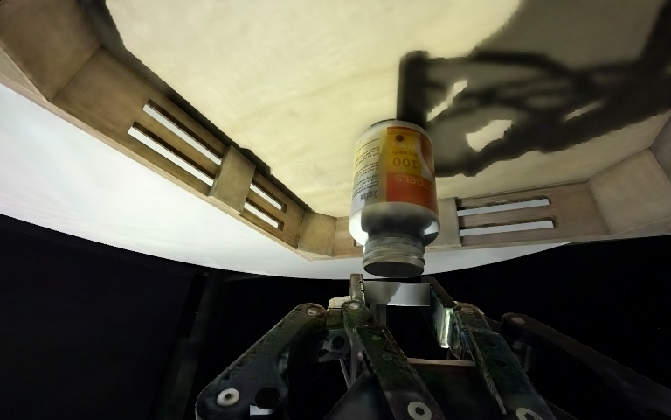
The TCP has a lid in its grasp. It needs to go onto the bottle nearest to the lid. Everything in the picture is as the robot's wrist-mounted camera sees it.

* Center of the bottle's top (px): (393, 270)
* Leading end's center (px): (393, 282)
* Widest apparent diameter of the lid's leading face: 70 px
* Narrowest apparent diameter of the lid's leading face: 1 px
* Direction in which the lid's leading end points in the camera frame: [0.04, -0.96, 0.27]
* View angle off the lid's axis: 89 degrees
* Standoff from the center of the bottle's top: 6 mm
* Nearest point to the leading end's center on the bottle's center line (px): (393, 280)
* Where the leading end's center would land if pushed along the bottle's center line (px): (393, 272)

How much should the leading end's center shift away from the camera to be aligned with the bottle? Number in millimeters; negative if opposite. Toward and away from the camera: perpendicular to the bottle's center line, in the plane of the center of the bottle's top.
-3

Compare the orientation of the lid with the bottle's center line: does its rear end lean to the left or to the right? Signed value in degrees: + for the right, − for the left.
0

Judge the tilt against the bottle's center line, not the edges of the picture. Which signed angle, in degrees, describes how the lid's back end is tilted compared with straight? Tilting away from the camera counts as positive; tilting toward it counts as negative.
+13°

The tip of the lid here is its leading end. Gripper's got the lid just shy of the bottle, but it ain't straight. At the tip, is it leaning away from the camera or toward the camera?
Toward
